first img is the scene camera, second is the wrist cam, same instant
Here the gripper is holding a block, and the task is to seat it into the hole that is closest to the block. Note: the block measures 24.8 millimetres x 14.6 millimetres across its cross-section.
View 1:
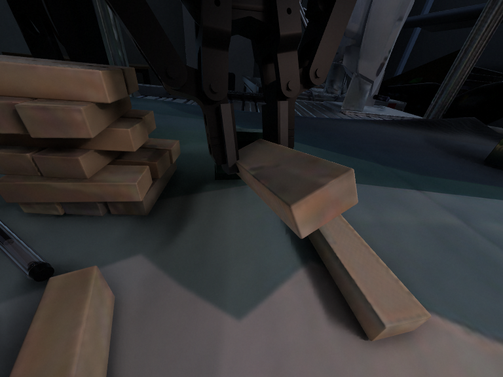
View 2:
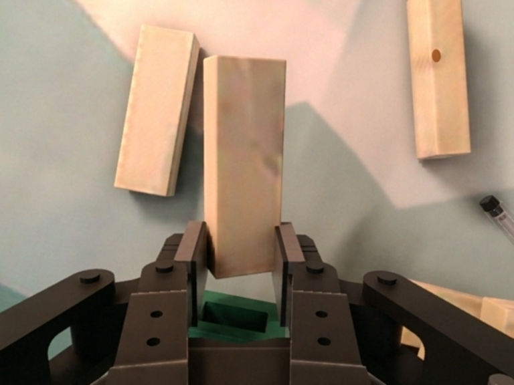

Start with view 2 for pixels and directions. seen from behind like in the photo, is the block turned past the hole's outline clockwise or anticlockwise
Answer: anticlockwise

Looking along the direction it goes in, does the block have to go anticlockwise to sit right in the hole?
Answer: No

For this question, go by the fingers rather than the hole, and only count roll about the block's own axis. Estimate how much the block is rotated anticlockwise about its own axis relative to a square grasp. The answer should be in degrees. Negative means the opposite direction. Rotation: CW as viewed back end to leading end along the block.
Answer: +20

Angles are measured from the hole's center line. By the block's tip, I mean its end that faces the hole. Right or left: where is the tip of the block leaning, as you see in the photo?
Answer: right

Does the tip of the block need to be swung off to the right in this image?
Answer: No.

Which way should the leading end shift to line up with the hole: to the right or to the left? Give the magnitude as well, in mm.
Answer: 0 mm
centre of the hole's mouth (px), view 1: [242, 151]
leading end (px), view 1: [248, 156]
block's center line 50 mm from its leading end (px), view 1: [287, 180]
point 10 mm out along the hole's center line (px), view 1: [245, 153]
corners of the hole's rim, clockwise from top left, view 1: [225, 140], [259, 141], [258, 161], [225, 161]
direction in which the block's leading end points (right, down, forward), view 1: [-0.35, -0.36, 0.86]
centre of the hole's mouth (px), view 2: [234, 316]
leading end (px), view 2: [241, 268]
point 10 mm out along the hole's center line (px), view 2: [238, 292]
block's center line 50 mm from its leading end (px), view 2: [243, 133]
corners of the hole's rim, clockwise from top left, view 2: [205, 300], [268, 312], [266, 333], [197, 320]
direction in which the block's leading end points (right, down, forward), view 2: [-0.02, 0.98, 0.21]
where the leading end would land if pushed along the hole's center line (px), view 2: [233, 316]
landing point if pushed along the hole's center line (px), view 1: [243, 150]
